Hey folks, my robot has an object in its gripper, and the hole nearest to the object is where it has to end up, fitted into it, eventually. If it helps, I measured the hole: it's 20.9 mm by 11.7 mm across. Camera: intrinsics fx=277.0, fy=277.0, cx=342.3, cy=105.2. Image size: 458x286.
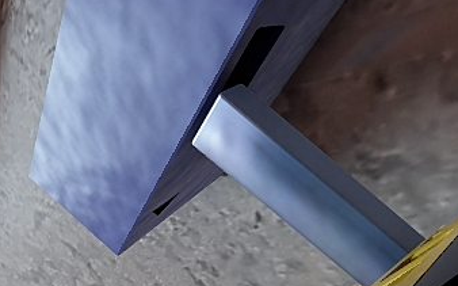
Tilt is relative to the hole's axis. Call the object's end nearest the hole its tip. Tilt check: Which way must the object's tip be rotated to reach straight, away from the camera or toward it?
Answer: The tip must be rotated 2° away from the camera.
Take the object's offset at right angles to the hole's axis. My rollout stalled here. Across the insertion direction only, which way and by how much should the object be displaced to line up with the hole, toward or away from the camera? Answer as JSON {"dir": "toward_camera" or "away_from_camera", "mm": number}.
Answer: {"dir": "toward_camera", "mm": 3}
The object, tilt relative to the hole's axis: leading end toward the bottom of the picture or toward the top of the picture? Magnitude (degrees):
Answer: down, 1 degree
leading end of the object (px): [215, 112]
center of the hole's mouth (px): [250, 63]
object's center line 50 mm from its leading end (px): [382, 253]
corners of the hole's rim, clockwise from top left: [257, 27], [286, 24], [245, 89], [213, 103]
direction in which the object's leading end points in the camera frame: [-0.76, -0.65, -0.02]
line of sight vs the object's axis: 74 degrees
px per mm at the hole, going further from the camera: 1.7
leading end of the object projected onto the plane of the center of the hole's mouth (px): [211, 109]
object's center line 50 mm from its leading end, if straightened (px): [382, 260]
